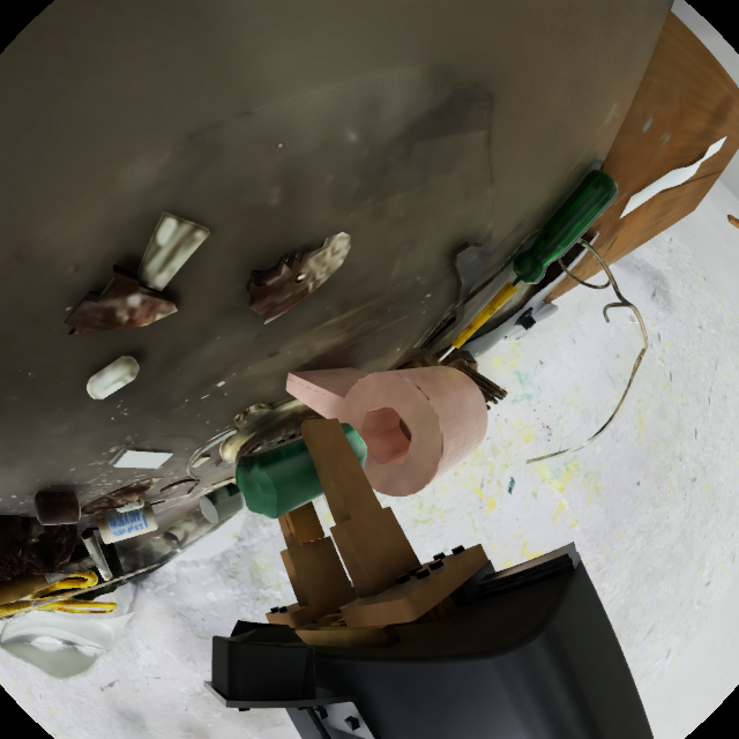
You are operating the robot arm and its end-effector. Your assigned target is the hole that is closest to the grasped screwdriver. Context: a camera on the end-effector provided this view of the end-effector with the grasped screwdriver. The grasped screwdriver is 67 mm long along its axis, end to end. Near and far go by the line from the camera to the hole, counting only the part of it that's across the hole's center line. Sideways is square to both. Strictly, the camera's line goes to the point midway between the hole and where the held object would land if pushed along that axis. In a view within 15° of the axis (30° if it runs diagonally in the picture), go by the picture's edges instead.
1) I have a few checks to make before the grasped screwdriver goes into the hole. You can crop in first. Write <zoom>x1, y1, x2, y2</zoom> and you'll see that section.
<zoom>190, 250, 540, 600</zoom>
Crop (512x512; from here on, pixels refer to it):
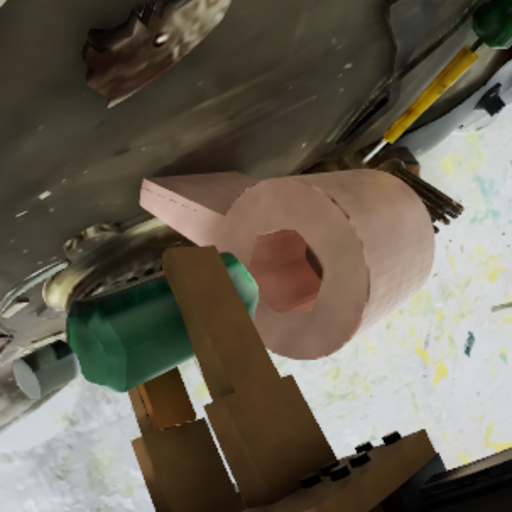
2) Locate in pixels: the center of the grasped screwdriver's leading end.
(232,288)
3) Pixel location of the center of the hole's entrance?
(284,272)
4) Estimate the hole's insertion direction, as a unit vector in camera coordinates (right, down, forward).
[0.63, -0.06, 0.77]
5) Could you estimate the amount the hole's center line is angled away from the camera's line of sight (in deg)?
39 degrees
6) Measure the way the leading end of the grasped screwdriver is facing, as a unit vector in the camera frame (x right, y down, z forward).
[0.60, -0.13, 0.79]
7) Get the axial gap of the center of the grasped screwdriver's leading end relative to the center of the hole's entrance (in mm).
27 mm
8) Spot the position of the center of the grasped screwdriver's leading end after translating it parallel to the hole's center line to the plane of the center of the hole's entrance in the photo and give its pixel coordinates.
(289,268)
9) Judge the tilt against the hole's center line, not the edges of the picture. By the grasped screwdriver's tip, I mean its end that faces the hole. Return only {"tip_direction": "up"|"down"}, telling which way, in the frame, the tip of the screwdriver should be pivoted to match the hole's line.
{"tip_direction": "down"}
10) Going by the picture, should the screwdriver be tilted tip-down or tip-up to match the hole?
tip-down
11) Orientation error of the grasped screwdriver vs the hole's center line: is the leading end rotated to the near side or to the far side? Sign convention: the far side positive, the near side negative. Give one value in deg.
0
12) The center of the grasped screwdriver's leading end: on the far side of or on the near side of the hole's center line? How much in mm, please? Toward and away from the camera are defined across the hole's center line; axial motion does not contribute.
near side, 3 mm
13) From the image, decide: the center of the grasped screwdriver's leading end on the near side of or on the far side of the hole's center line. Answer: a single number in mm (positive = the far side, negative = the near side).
-3
